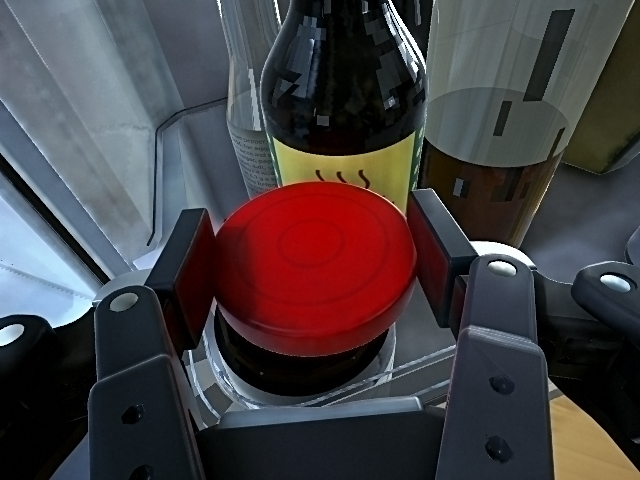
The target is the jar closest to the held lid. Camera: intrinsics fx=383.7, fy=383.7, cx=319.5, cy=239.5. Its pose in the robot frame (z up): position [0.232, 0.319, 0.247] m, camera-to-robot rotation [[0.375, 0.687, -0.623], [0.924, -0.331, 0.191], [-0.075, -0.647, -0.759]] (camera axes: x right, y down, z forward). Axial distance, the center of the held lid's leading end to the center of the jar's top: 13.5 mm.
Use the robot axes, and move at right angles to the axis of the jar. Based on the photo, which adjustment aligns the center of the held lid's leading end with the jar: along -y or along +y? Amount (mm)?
-y, 6.9 mm
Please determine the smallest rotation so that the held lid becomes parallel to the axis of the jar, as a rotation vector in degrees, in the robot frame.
[2, 4, 0]
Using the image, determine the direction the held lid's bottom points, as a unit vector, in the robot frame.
[0.07, -0.03, -1.00]
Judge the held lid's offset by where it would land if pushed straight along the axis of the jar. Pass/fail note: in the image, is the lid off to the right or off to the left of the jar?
Off to the right
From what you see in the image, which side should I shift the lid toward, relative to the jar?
The left
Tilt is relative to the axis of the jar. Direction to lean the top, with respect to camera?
Toward the camera.
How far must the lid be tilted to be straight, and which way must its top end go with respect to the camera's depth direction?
4.4 degrees, top end toward the camera
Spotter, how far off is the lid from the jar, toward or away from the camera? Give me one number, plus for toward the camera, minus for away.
-1.0 mm
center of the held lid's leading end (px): [314, 265]
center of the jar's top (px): [298, 294]
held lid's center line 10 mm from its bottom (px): [311, 244]
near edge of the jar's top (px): [311, 375]
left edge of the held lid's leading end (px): [214, 283]
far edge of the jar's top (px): [289, 233]
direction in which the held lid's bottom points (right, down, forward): [0.08, 0.70, 0.71]
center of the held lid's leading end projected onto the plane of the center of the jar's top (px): [317, 288]
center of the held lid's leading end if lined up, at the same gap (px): [293, 272]
